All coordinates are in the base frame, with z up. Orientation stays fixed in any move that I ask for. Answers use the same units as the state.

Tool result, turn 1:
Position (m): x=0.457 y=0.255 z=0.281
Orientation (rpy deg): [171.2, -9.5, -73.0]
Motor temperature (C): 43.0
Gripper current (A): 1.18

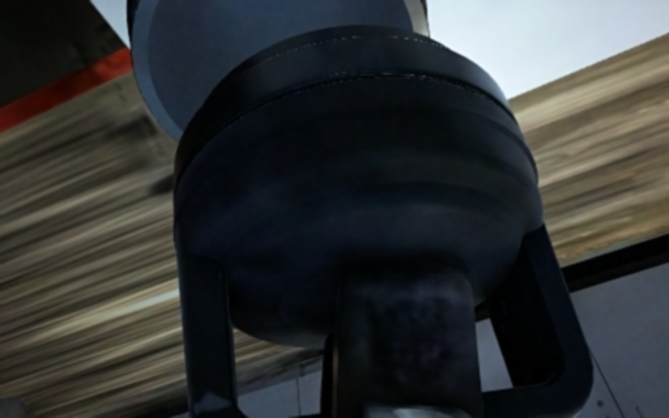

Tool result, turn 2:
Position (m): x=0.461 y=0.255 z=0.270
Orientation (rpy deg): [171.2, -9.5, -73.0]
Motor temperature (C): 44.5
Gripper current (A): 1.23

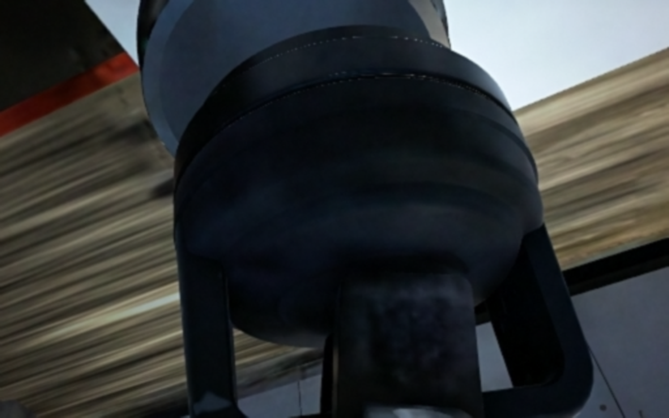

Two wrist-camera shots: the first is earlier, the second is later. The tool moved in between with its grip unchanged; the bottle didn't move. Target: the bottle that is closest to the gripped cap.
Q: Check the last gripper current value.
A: 1.23 A
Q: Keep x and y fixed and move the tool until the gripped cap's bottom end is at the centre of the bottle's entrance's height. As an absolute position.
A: x=0.461 y=0.255 z=0.254
